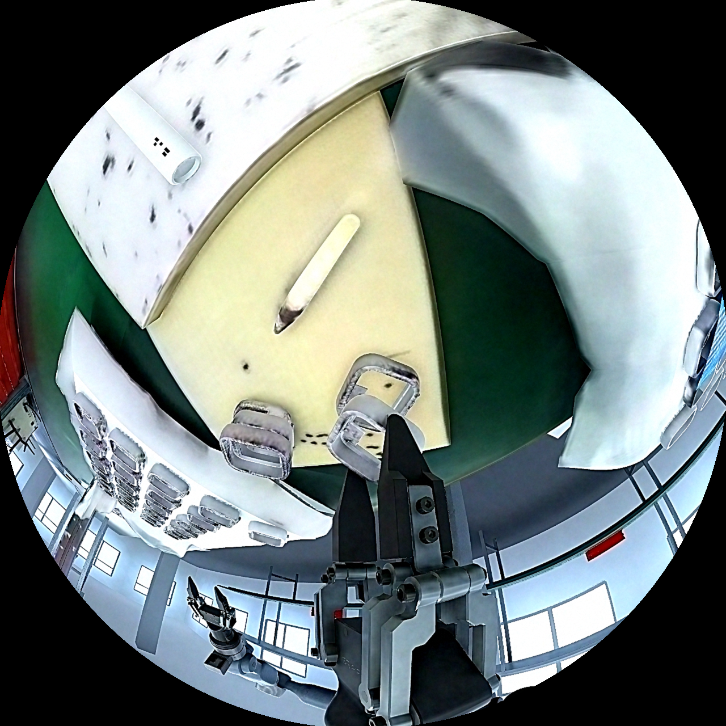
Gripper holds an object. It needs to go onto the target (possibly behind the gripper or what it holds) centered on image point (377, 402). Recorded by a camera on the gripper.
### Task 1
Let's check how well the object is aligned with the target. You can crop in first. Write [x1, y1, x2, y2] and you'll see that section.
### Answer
[270, 330, 440, 500]
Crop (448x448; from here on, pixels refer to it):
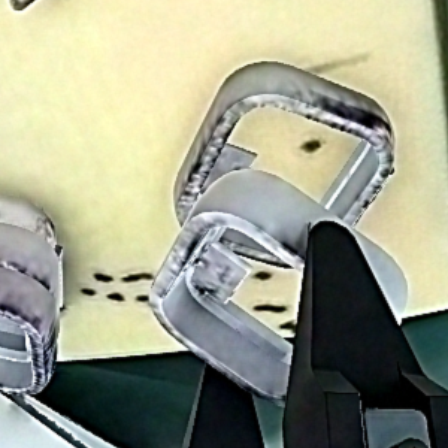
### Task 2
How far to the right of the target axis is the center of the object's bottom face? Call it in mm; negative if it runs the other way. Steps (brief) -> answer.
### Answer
Leading end at (280,282), target at (282,191)
Gap along the axis ≈ 25.6 mm
Pushed straight on, it lands at (277,197)
Its miss has a component of 4.4 px left
Scale that way ≈ 4.41 px/mm
Offset = 4.4 / 4.41 = 1.0 mm
=> -1.0
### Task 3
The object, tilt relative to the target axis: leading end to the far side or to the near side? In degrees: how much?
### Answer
Far side, 3°
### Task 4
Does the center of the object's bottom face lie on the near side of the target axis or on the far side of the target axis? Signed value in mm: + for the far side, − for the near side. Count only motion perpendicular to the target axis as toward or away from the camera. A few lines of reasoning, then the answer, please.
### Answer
Leading end at (280,282), target at (282,191)
Gap along the axis ≈ 25.6 mm
Pushed straight on, it lands at (277,197)
Its miss has a component of 6.4 px to the far side
Scale that way ≈ 3.29 px/mm
Offset = 6.4 / 3.29 = 1.9 mm
=> 1.9
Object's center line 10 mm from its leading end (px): (256,317)
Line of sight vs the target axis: 41°
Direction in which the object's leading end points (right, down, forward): [0.47, -0.46, 0.75]
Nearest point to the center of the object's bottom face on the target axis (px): (285,276)
